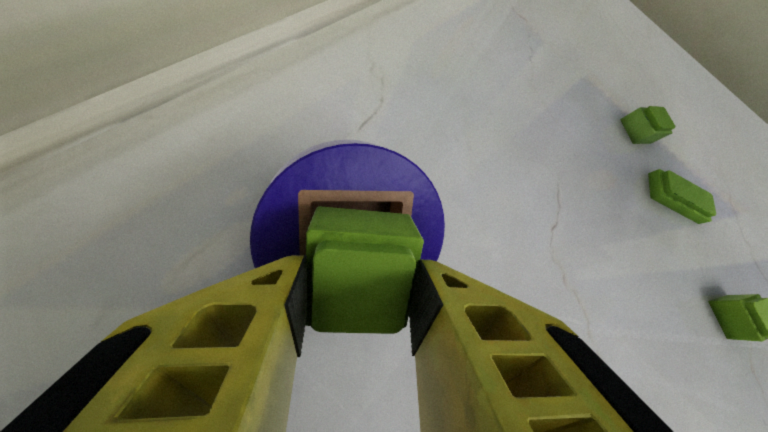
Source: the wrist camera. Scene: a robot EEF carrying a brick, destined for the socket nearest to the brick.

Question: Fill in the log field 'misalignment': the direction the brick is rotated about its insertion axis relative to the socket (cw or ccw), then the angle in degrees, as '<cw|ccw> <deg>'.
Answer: cw 2.6
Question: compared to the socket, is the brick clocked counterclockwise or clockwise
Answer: clockwise
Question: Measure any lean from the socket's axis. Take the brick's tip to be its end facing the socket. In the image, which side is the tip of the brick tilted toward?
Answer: Right
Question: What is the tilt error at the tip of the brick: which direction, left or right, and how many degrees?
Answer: Right, 9.3°
